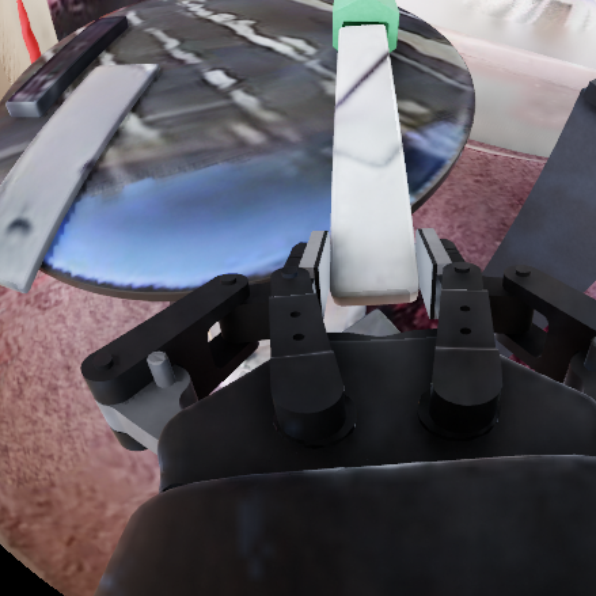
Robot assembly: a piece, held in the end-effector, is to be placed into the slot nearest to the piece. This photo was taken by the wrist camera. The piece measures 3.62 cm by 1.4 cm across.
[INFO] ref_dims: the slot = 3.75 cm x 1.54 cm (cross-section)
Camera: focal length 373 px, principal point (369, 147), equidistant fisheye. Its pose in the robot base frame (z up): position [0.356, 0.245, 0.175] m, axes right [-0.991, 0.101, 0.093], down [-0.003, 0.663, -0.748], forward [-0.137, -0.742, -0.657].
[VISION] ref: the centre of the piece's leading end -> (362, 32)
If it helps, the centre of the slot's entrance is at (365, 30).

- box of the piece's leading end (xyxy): [340, 23, 384, 40]
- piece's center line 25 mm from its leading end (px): (363, 48)
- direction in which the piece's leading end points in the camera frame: [-0.04, -0.73, 0.68]
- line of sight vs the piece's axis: 29.0°
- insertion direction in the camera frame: [-0.04, -0.66, 0.75]

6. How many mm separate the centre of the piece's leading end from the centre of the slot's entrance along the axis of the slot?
Unclear from this far: about 0 to 18 mm. A closer look would help.
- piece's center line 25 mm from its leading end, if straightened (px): (363, 45)
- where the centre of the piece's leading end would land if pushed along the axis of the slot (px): (362, 30)
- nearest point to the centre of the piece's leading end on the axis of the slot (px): (365, 32)

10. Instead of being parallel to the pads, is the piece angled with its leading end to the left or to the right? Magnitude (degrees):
0.6° left

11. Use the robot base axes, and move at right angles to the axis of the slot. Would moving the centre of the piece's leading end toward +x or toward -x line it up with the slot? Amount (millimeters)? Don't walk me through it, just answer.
2 mm -x

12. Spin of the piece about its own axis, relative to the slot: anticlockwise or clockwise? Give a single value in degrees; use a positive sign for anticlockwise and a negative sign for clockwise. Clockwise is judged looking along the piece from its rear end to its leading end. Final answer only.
5.7

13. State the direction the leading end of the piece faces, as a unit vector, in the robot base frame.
[-0.06, -0.99, 0.09]

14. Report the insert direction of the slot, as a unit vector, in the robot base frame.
[-0.06, -1.00, 0.00]

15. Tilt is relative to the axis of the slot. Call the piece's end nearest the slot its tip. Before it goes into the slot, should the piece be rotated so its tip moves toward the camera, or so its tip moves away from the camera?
It should be rotated so its tip moves away from the camera.

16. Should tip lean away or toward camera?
away
